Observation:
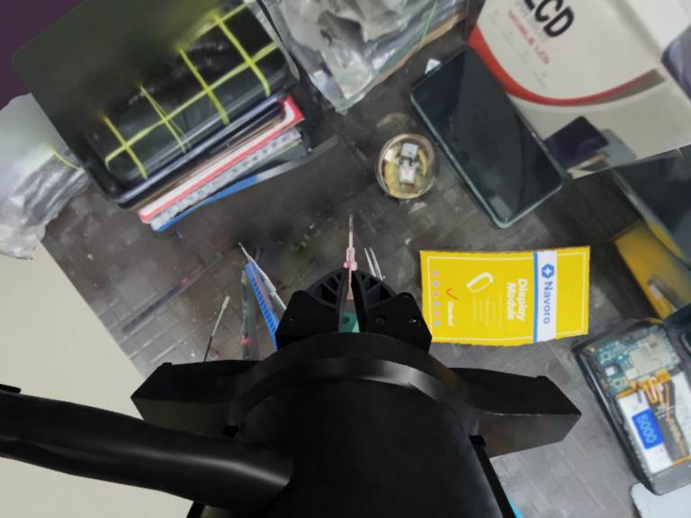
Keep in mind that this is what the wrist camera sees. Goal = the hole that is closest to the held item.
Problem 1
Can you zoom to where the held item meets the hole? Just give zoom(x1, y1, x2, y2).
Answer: zoom(270, 240, 390, 360)
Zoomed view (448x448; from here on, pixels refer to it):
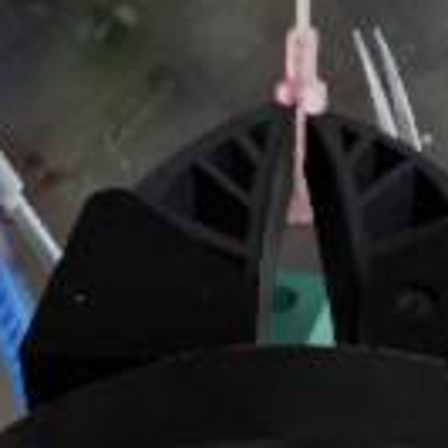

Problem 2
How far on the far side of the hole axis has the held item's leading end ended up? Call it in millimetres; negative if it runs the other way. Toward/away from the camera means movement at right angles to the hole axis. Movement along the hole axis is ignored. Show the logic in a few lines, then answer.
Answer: Leading end at x=299, y=210, hole at x=274, y=298
Gap along the axis ≈ 24.7 mm
Pushed straight in, it lands at x=299, y=307
Its miss has a component of 9.4 px to the near side
Scale that way ≈ 2.59 px/mm
Offset = 9.4 / 2.59 = 3.6 mm
Final answer: -3.6
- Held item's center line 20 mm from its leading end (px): x=300, y=126
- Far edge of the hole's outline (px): x=274, y=284
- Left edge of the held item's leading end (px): x=276, y=210
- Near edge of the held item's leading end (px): x=299, y=222
